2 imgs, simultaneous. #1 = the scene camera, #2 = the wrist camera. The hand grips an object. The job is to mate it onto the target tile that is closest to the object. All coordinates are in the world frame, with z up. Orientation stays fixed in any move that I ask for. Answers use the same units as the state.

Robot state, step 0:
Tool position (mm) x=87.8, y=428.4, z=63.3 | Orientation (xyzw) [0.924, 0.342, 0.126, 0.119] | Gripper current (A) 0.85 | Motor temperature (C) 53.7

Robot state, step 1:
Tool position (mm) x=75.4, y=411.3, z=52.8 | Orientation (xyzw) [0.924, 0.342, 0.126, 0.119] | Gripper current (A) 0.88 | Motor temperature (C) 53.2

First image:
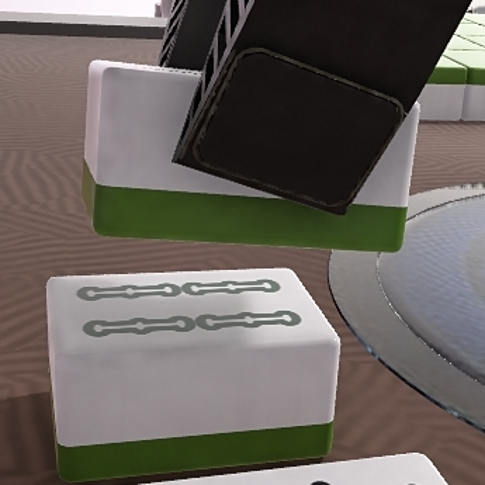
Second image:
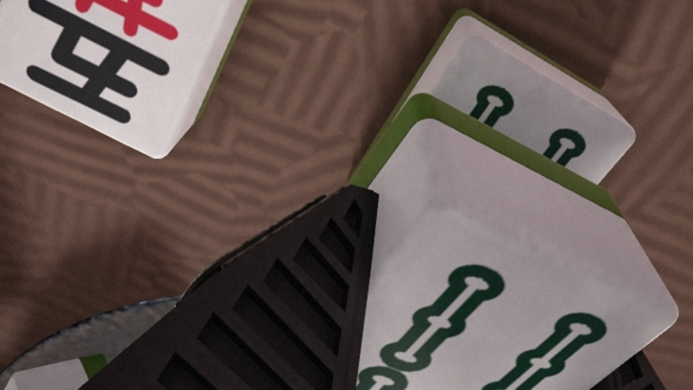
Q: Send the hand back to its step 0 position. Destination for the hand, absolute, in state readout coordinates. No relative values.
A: x=87.8, y=428.4, z=63.3
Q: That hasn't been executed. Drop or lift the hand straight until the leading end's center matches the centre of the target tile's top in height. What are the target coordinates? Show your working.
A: Now at x=75.4, y=411.3, z=52.8
Move by x=0.0, y=0.0, z=-18.3
x: 75.4 + 0.0 = 75.4
y: 411.3 + 0.0 = 411.3
z: 52.8 - 18.3 = 34.5
=> x=75.4, y=411.3, z=34.5
